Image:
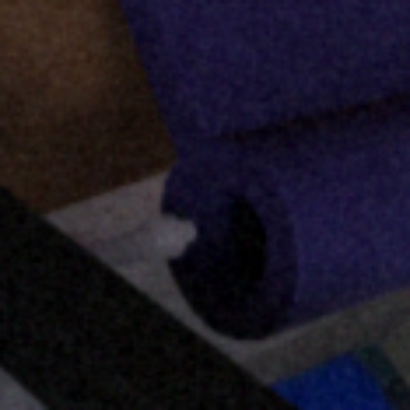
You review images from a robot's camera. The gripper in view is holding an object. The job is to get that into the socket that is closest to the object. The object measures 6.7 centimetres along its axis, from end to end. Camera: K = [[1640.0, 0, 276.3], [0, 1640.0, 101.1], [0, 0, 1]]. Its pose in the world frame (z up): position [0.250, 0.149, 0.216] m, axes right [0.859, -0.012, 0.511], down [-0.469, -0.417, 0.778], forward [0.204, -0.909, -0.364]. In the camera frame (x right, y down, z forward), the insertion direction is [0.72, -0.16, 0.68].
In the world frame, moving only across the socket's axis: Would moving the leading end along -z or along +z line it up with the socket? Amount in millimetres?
3.0 mm +z

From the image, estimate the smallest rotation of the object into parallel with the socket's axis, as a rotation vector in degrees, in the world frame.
[-1, -2, 5]

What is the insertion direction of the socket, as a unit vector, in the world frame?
[0.83, -0.56, 0.00]

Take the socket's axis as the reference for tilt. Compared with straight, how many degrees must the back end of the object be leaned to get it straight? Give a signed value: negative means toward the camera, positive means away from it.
+5°

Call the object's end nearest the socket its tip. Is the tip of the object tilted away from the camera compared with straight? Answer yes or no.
yes

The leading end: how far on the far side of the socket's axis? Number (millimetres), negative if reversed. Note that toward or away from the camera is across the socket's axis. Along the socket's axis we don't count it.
2.7

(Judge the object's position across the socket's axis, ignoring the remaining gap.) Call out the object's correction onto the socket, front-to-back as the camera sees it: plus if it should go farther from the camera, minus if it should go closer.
-2.7 mm

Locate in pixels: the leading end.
[187, 230]

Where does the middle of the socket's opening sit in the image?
[226, 241]

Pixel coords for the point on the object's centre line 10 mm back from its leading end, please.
[112, 252]

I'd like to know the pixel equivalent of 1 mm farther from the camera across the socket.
6.6

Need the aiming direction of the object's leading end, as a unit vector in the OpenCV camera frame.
[0.66, -0.14, 0.74]

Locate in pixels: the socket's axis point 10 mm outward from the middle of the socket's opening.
[145, 264]

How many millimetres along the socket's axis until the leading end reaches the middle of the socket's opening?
2.0 mm

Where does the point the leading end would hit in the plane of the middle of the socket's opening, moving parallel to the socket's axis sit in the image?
[203, 226]

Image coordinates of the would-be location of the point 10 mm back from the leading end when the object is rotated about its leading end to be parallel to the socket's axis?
[106, 253]
